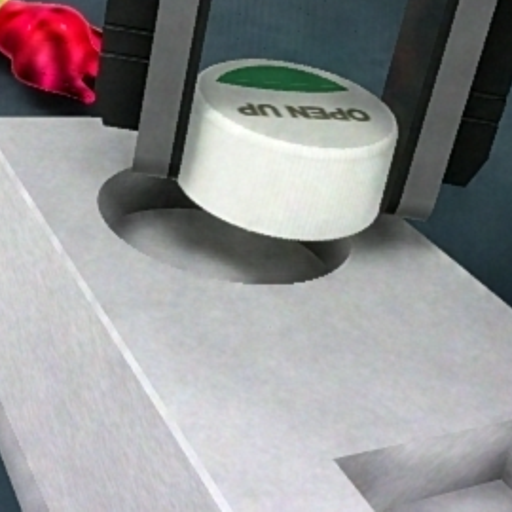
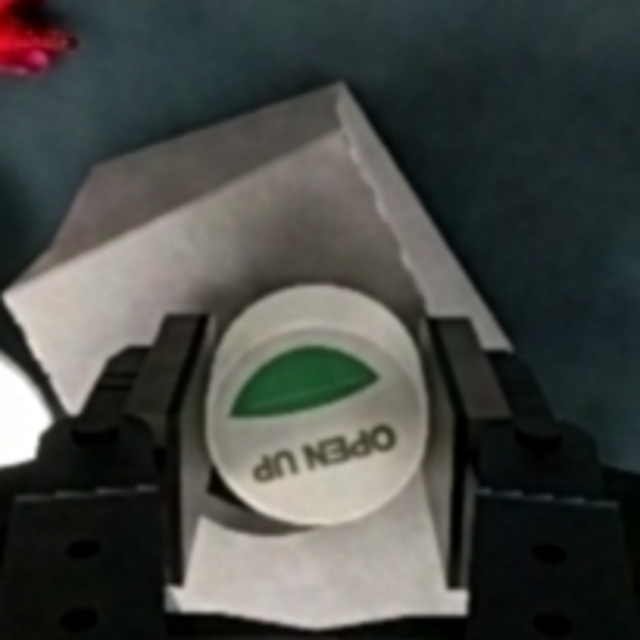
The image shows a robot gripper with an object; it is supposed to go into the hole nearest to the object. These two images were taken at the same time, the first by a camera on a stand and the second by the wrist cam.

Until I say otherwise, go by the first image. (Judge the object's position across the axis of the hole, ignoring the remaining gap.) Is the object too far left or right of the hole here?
right
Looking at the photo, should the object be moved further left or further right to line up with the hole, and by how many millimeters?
Further left, 6.2 mm
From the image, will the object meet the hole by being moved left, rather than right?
Yes
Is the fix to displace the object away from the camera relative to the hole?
No
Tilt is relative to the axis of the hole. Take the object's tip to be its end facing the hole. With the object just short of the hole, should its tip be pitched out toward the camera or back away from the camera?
Out toward the camera
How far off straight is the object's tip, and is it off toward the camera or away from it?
4°, away from the camera
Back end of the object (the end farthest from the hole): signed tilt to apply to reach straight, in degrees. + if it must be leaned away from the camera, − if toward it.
4°
